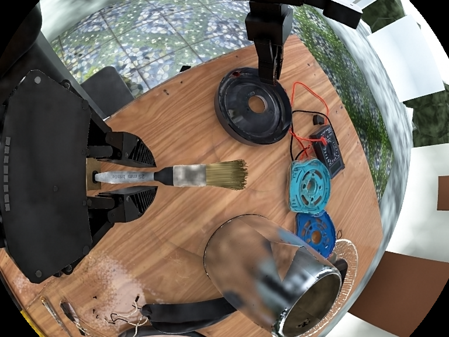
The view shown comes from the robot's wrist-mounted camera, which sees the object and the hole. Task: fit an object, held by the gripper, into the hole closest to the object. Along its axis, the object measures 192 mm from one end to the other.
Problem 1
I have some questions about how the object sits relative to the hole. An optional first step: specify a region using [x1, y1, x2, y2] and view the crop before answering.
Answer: [50, 110, 150, 210]
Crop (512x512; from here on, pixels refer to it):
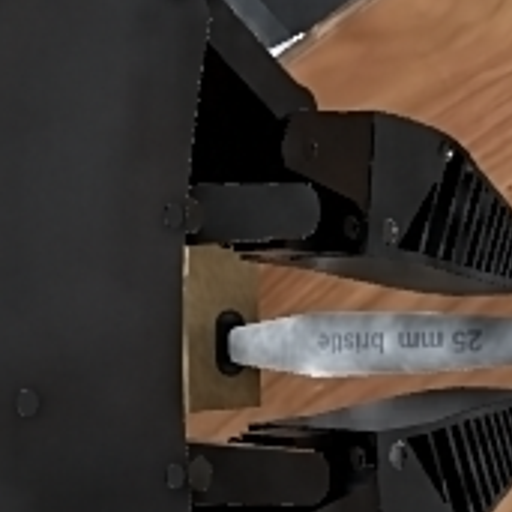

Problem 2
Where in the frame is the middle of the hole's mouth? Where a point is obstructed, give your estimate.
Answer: (230, 343)

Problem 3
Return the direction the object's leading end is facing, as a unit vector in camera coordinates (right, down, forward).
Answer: [-1.00, 0.03, 0.09]

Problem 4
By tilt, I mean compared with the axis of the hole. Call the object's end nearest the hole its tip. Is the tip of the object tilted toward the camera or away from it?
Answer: toward

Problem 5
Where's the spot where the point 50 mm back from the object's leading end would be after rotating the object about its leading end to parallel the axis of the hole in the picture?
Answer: (360, 341)

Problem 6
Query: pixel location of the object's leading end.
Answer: (237, 345)

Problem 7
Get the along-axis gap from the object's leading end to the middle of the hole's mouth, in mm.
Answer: 3.1 mm

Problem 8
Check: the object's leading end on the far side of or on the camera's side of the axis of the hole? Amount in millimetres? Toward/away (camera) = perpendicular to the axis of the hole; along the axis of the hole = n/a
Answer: far side, 0.1 mm

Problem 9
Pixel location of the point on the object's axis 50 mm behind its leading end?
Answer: (376, 343)
